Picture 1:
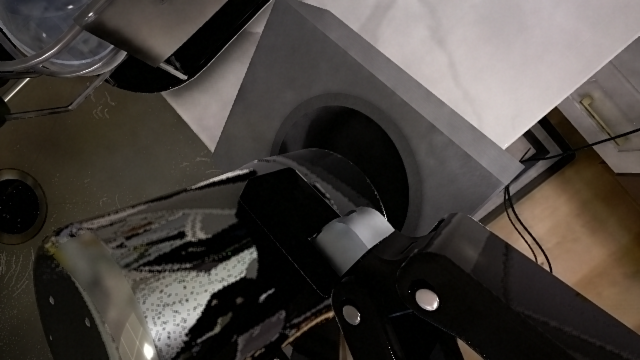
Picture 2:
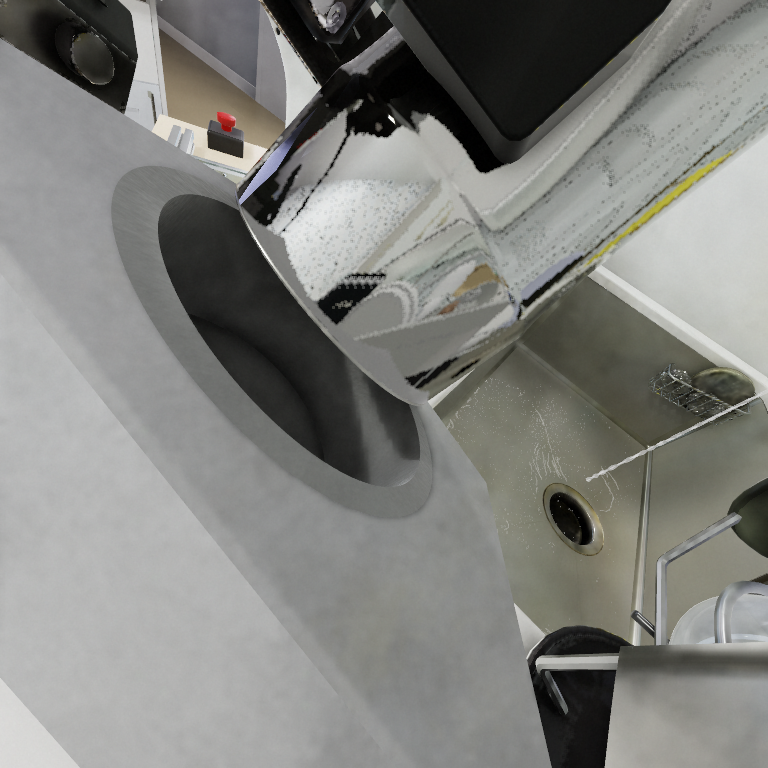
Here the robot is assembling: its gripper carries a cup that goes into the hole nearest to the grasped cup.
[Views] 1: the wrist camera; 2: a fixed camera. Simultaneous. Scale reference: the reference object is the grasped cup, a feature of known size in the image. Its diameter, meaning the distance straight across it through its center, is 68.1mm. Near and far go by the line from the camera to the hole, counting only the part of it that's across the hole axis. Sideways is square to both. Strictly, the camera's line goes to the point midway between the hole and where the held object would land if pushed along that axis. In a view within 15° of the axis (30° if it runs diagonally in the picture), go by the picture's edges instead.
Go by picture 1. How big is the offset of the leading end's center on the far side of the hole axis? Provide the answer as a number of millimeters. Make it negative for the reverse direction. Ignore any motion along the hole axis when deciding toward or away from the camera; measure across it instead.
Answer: +10
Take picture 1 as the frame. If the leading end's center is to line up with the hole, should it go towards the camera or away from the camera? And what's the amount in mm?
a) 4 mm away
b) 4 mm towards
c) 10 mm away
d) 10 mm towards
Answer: d
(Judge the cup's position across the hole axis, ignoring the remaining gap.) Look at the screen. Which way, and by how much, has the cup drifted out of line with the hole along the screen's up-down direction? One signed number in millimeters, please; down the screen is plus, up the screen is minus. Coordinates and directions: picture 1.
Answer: +13 mm
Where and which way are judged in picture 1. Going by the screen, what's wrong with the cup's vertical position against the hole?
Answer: It's low
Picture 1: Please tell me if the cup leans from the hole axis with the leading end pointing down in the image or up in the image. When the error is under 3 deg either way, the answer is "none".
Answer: none
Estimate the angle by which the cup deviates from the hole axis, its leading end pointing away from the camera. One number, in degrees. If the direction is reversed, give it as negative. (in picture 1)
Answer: 0
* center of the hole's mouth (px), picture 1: (333, 186)
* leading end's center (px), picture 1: (320, 223)
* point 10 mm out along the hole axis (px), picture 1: (320, 191)
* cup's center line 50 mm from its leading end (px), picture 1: (232, 266)
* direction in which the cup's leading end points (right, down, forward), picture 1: [0.59, -0.20, 0.78]
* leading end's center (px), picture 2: (349, 300)
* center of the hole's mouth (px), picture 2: (328, 338)
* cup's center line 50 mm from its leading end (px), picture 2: (515, 155)
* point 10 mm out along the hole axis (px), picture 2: (361, 311)
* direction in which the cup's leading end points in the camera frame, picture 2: [-0.77, 0.57, 0.28]
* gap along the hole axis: 6 mm
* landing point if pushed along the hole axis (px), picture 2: (332, 313)
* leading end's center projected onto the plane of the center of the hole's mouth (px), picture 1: (327, 219)
